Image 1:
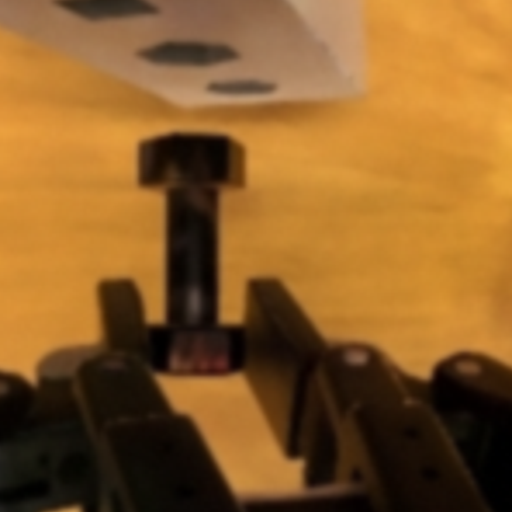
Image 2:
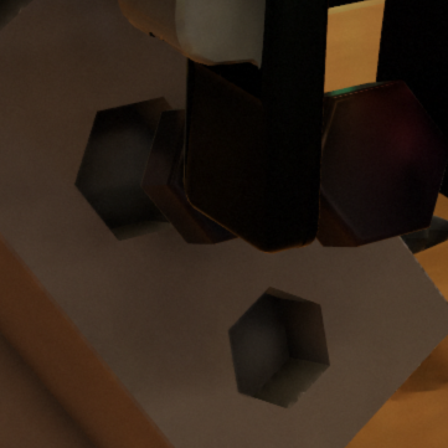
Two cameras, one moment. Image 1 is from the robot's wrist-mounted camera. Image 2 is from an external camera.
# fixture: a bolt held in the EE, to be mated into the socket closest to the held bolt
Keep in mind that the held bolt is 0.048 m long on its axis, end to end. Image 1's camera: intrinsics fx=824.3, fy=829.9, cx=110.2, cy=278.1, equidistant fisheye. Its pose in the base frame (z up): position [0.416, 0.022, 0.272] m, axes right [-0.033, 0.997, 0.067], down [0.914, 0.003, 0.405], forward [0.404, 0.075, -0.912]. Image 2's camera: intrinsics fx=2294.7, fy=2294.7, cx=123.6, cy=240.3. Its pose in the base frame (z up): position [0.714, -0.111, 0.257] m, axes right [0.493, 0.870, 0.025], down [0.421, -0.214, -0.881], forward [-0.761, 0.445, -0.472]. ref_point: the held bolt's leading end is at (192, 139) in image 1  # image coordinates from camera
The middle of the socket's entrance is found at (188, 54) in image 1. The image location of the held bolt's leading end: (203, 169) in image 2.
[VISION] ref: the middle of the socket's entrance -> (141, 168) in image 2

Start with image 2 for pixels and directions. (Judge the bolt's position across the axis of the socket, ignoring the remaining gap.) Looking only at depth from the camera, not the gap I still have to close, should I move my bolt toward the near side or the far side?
Toward the near side.

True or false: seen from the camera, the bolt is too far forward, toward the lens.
False

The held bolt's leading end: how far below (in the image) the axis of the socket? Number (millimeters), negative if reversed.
-0.5

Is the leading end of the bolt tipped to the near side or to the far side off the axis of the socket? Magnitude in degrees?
Far side, 1°

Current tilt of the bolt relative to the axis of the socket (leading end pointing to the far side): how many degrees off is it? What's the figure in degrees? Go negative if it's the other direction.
1

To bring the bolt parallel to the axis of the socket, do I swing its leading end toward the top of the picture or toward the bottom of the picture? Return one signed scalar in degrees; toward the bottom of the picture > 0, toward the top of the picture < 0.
-3

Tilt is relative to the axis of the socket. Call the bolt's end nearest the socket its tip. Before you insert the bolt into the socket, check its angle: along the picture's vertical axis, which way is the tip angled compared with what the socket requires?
Down
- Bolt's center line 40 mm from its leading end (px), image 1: (191, 332)
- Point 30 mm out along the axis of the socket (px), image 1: (188, 195)
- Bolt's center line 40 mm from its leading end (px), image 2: (348, 164)
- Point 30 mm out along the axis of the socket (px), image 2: (240, 175)
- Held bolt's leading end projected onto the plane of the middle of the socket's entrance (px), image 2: (144, 165)
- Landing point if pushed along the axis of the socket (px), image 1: (192, 54)
